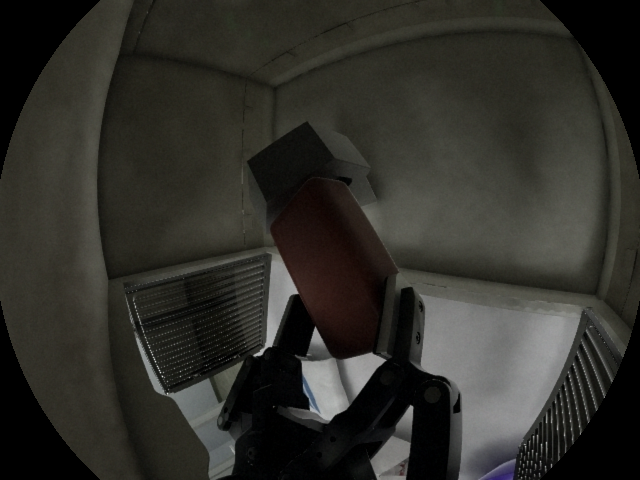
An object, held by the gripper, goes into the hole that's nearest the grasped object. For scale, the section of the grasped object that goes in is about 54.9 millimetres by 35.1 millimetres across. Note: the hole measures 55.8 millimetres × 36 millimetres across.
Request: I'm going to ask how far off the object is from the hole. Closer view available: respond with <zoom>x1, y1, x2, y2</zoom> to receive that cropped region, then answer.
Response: <zoom>130, 80, 410, 360</zoom>
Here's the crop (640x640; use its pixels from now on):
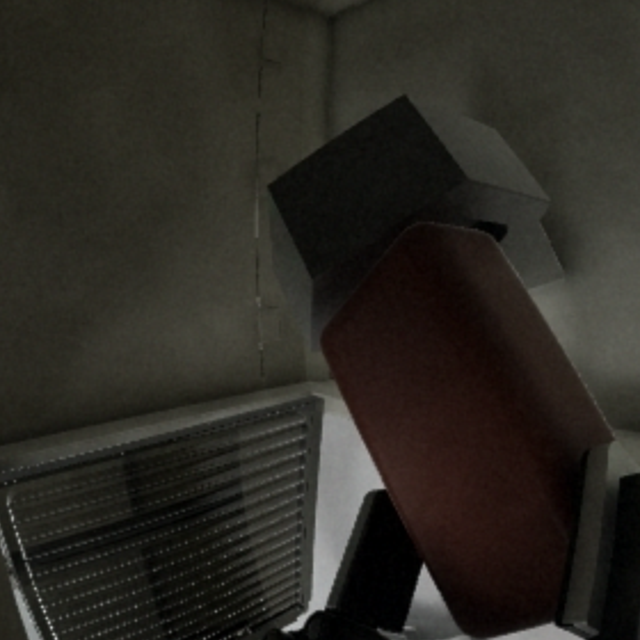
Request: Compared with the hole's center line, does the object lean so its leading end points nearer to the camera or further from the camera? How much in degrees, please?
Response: Further, 3°
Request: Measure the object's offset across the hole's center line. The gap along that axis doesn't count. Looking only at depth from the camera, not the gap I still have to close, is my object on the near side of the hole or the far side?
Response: It's on the near side.
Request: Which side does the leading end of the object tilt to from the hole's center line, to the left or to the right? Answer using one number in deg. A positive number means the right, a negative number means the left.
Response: 1
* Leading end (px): (395, 278)
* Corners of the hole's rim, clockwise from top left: (450, 215), (517, 226), (414, 321), (343, 331)
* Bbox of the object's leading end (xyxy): [316, 216, 479, 328]
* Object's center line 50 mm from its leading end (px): (479, 433)
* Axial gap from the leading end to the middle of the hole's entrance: 2.8 mm
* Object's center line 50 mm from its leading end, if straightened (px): (484, 432)
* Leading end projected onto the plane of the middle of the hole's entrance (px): (391, 270)
